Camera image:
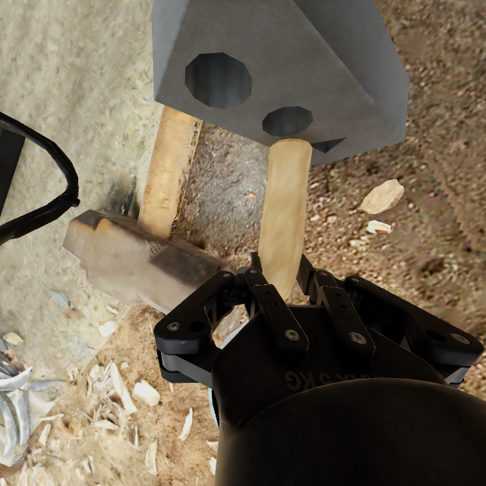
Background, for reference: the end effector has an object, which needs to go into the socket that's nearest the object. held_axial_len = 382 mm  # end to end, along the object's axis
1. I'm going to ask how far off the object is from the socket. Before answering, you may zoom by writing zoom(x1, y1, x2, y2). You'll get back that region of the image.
zoom(140, 20, 410, 290)
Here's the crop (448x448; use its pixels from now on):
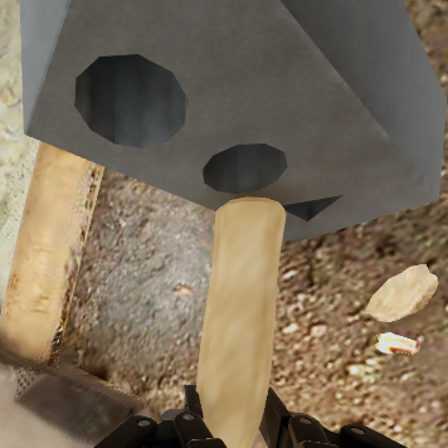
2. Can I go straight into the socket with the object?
No. Swing the object's rear end 5° right and 5° towards the camera, pivoting on its leading end. Shift the object 3.6 mm left and 17.0 mm towards the camera. Then guide it straight in.
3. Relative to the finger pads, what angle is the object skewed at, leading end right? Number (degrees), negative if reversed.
+1
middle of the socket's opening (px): (243, 172)
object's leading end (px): (250, 208)
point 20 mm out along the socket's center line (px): (241, 221)
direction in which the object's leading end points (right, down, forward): [0.07, -0.98, -0.18]
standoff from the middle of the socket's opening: 7.6 mm
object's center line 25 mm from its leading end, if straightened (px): (249, 262)
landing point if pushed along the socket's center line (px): (251, 192)
